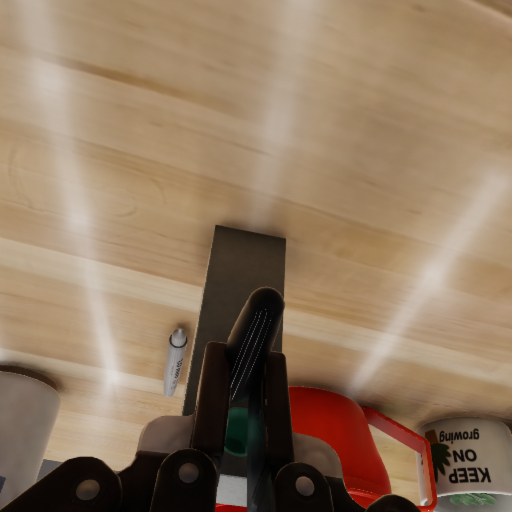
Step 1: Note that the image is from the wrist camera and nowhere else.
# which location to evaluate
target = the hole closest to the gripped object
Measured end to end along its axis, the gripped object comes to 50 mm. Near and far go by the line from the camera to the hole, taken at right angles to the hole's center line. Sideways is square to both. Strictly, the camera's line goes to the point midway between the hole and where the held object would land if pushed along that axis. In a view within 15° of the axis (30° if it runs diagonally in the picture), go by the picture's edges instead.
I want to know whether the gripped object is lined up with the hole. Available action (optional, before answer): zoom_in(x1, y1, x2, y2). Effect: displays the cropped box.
zoom_in(150, 310, 330, 490)
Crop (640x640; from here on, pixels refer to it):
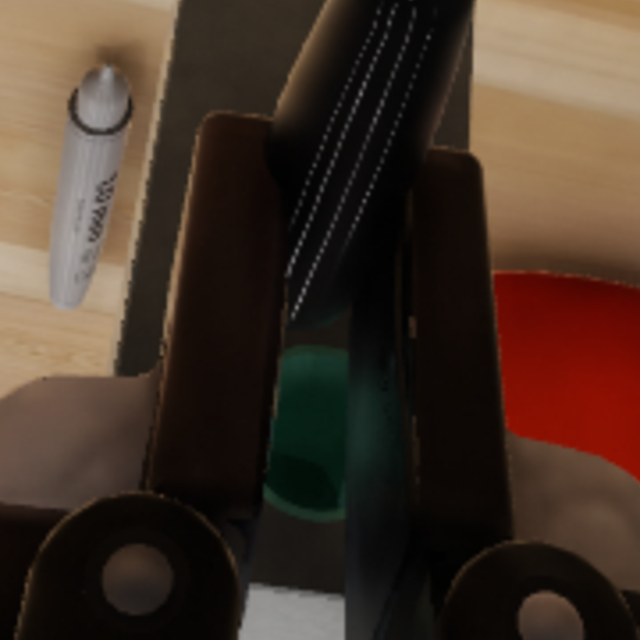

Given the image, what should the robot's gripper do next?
Move the gripped object 8.6 mm right and 3.3 mm toward the camera. Then push it straight in.
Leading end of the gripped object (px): x=296, y=266
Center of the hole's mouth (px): x=323, y=427
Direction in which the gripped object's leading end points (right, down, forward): [-0.21, 0.62, 0.75]
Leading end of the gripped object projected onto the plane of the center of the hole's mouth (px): x=259, y=355
